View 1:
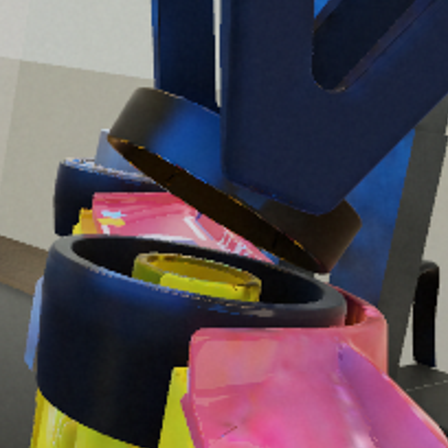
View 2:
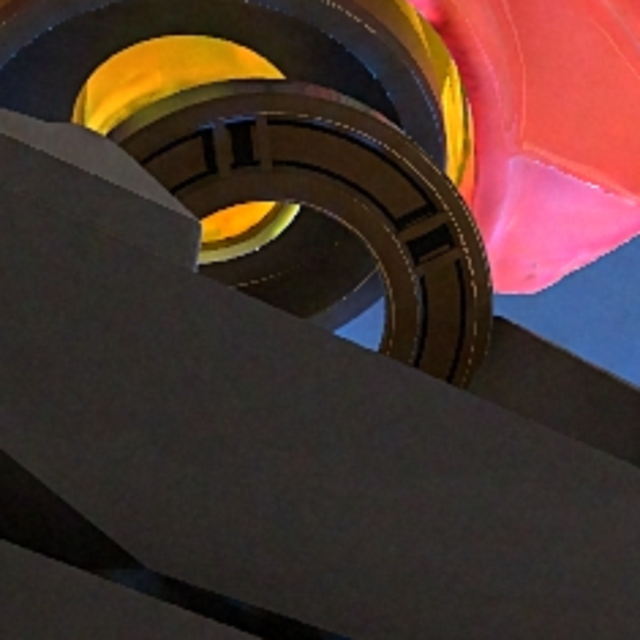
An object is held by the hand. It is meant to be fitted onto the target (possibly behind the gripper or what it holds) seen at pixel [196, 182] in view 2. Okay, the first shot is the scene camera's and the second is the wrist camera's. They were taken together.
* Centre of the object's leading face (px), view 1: [212, 205]
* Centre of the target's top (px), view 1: [197, 268]
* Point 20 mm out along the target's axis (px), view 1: [221, 145]
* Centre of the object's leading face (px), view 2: [254, 295]
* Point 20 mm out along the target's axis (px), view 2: [199, 334]
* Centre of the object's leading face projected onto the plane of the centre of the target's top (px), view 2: [250, 213]
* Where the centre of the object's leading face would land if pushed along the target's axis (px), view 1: [199, 276]
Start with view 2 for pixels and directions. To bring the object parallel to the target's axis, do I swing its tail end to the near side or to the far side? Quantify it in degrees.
Far side, 25 degrees
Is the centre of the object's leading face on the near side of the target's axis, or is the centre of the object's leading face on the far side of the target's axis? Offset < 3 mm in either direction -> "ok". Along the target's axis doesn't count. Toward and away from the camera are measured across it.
Far side
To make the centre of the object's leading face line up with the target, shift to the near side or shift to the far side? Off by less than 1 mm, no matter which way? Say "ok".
Near side
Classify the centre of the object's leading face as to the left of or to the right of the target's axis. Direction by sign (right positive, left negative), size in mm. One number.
4.8
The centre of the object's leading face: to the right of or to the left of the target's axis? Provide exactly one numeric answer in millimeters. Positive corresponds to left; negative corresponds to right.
-4.8
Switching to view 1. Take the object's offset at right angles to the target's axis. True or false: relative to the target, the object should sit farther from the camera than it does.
True
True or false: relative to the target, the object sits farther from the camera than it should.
False
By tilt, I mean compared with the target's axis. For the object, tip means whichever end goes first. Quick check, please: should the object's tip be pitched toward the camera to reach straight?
No
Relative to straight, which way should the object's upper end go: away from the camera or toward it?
Its upper end should go toward the camera.
